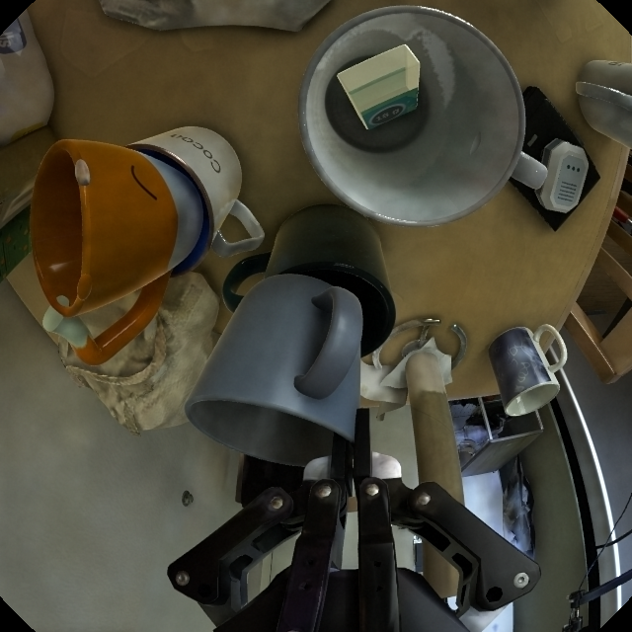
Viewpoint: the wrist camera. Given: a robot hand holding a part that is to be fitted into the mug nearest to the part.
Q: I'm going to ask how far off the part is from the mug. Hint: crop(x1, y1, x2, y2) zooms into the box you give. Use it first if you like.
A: crop(130, 100, 470, 440)
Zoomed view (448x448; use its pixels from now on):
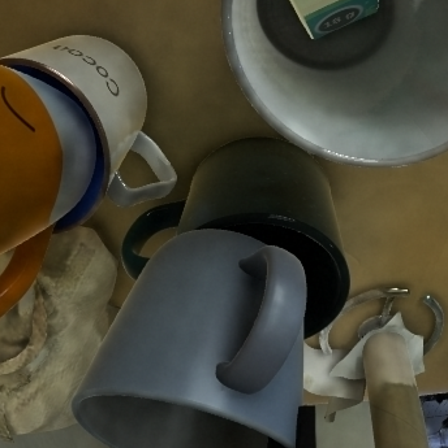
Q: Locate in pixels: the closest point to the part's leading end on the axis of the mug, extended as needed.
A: [256, 300]
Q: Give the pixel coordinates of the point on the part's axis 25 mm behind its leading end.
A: [213, 328]
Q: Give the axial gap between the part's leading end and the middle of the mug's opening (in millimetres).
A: 4.3
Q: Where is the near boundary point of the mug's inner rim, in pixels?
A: [265, 223]
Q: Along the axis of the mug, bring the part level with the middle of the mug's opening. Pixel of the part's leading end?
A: [224, 282]
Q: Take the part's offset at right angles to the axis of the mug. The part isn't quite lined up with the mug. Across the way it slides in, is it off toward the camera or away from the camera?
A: toward
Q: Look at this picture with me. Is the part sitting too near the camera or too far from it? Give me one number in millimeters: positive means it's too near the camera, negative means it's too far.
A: +6.5 mm
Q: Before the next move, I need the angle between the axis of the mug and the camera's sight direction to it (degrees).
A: 46.1
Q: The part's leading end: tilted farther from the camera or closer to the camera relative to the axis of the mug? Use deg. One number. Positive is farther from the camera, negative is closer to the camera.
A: -2.1
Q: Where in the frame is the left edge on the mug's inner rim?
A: [171, 287]
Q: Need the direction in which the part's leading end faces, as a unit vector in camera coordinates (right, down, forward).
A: [0.16, -0.71, 0.68]
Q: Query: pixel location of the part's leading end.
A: [224, 288]
